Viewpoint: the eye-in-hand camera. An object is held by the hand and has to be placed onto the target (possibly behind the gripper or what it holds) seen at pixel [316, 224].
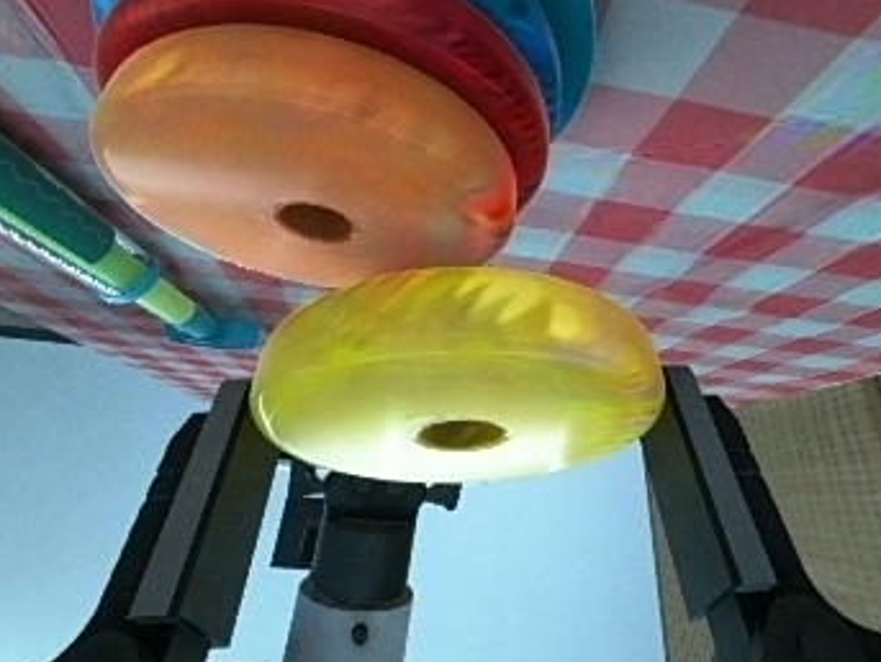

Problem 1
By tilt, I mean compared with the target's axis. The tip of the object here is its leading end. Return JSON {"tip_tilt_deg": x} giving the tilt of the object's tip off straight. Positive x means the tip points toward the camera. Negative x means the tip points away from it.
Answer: {"tip_tilt_deg": -12}
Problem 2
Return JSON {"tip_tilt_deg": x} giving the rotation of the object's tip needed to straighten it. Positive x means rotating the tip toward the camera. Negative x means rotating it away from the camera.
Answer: {"tip_tilt_deg": 12}
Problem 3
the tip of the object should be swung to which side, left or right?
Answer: right
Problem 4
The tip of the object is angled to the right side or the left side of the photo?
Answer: It is angled to the left side.
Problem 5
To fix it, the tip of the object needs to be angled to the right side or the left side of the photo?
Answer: It needs to be angled to the right side.
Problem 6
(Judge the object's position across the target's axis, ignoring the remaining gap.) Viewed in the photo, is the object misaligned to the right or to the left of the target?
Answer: Right
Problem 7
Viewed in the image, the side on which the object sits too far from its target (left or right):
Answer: Right
